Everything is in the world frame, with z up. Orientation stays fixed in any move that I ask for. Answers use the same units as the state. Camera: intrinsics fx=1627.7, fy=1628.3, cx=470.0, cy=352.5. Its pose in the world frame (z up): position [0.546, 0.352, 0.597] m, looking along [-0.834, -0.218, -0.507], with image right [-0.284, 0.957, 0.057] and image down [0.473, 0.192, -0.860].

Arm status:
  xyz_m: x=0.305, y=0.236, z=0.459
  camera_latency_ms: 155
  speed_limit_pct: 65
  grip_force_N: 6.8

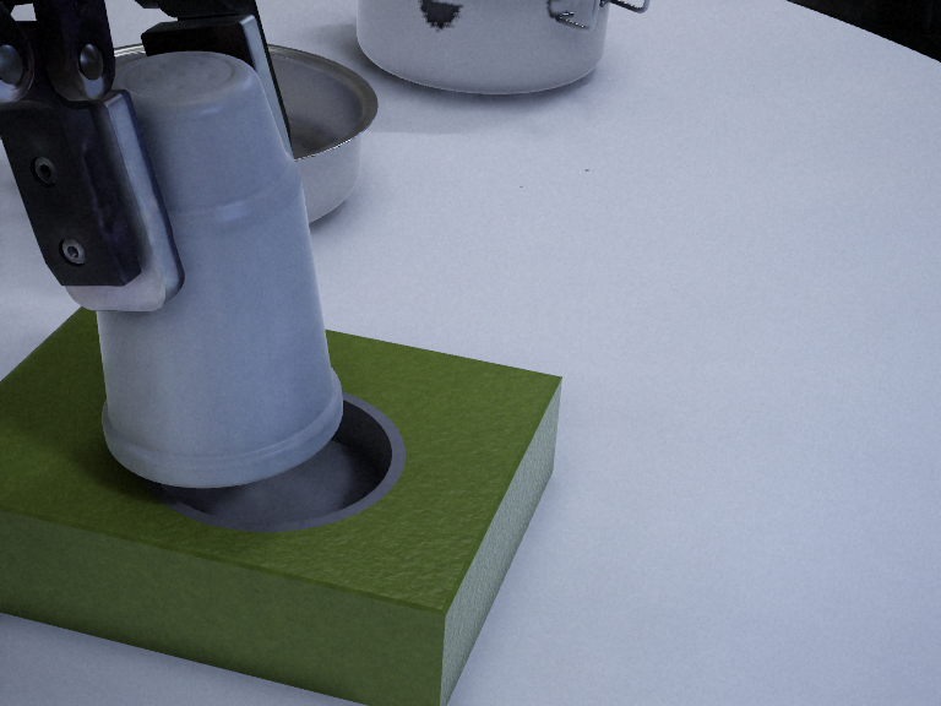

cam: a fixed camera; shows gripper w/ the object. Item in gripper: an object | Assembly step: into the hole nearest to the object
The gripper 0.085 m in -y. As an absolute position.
x=0.305, y=0.151, z=0.459
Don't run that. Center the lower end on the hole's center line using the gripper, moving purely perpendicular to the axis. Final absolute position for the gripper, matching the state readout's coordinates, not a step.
x=0.301, y=0.244, z=0.459
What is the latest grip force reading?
6.8 N
